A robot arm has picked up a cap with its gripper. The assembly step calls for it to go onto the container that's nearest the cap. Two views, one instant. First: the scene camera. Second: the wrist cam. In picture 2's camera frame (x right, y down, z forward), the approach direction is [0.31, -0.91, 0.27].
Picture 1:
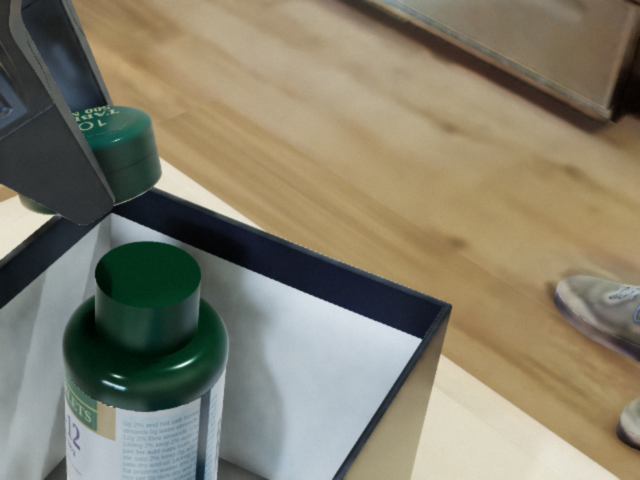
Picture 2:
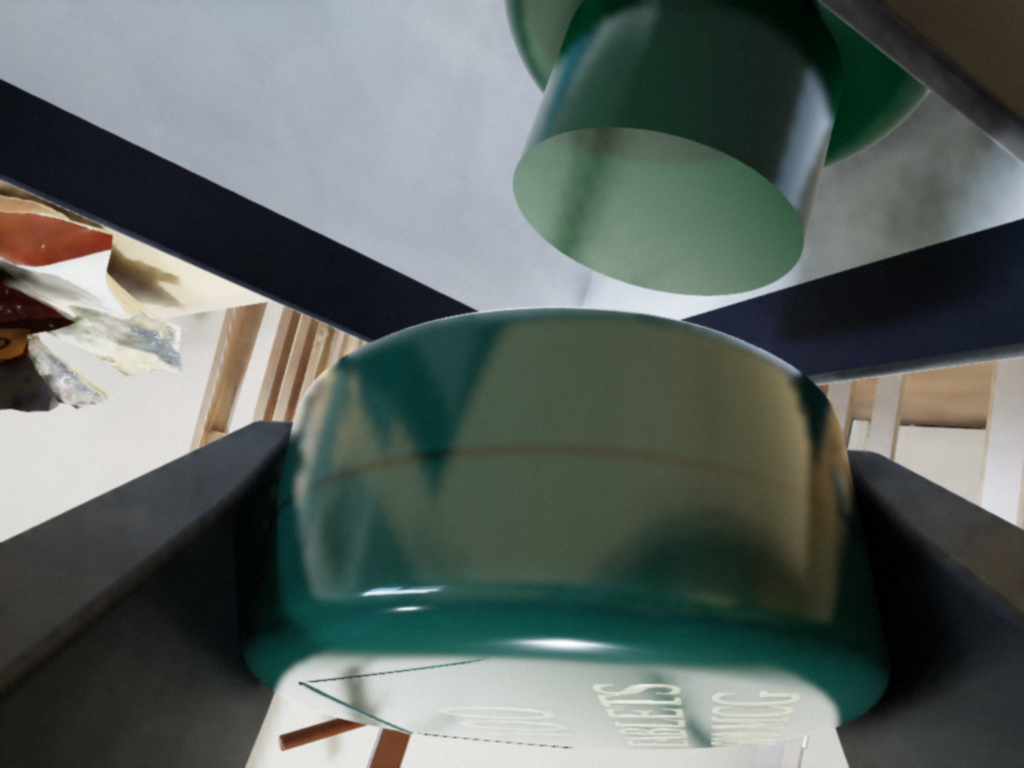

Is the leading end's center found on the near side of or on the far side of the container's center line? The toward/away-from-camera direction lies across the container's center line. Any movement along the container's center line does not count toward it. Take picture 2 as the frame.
Near side
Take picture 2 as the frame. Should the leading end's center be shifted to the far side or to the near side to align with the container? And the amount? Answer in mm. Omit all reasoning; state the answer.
Far side, 16.0 mm
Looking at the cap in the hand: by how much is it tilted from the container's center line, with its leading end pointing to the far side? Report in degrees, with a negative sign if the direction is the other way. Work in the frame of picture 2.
+15
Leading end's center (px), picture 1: (92,188)
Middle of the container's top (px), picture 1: (148,273)
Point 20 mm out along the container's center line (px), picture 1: (149,219)
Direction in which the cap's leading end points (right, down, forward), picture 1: [0.15, 0.91, 0.39]
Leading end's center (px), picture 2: (561,458)
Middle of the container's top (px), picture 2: (651,224)
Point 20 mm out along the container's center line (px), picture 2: (597,396)
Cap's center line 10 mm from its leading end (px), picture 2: (558,589)
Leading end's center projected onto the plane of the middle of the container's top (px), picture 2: (666,129)
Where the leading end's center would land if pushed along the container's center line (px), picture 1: (92,272)
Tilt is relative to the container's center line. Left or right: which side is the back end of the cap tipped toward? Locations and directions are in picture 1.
Left
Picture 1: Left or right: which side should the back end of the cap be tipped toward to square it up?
Right
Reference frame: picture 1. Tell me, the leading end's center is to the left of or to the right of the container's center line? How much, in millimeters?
Left, 16.1 mm
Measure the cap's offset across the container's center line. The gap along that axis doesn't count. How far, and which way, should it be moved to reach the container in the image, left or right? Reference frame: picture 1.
16.1 mm right
